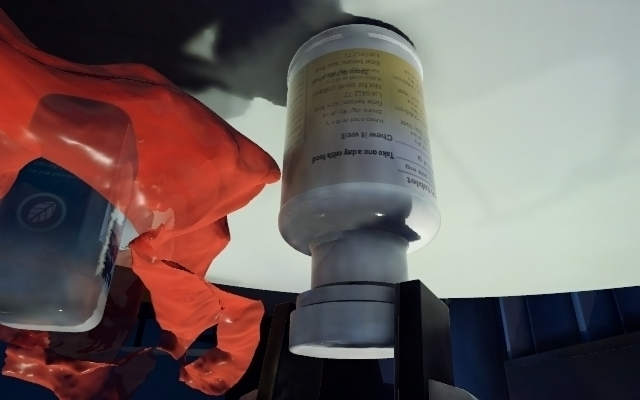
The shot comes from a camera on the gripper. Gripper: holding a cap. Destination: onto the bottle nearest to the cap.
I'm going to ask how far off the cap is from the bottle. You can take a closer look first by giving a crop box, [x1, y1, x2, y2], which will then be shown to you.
[260, 210, 450, 400]
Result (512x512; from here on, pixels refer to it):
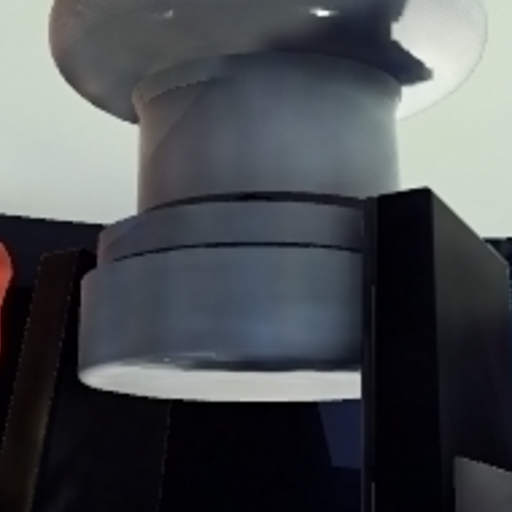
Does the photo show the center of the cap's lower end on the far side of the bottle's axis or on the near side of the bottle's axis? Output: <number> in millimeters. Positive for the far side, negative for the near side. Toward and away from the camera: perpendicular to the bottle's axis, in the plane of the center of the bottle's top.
-1.8
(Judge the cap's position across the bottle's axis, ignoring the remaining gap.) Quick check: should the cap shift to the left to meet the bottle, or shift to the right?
It should shift to the right.
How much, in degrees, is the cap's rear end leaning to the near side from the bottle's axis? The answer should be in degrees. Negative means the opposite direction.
2
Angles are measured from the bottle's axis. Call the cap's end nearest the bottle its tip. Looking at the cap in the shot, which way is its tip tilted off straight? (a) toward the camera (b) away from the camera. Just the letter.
b
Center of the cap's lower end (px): (252, 242)
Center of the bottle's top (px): (268, 223)
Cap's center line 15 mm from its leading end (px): (256, 377)
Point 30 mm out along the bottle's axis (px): (276, 502)
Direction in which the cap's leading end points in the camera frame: [0.01, -0.89, 0.46]
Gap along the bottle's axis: 2.6 mm
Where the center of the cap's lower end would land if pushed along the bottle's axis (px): (252, 220)
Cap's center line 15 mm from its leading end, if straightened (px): (255, 378)
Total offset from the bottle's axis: 2.6 mm
